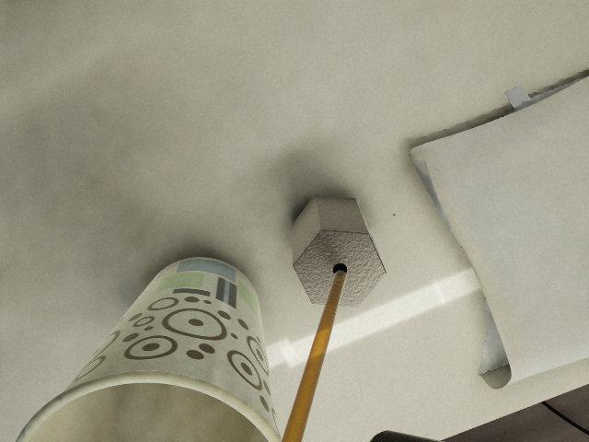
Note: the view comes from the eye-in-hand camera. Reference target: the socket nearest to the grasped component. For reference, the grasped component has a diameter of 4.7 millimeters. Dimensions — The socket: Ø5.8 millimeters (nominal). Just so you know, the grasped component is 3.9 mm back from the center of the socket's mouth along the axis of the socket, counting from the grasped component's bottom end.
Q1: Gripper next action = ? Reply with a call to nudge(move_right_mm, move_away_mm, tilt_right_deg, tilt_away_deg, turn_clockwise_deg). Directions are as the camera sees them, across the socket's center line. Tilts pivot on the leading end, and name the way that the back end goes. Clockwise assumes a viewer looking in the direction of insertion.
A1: nudge(0.1, -0.4, 12, 3, 0)
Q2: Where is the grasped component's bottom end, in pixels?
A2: (340, 275)
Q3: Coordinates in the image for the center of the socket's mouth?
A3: (340, 269)
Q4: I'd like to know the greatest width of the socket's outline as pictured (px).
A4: 15 px
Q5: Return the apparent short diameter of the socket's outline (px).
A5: 13 px
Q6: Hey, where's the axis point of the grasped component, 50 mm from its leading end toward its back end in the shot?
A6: (321, 341)
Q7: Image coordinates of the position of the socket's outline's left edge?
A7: (332, 271)
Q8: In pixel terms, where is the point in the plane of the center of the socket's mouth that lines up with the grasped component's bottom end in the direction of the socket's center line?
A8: (339, 270)
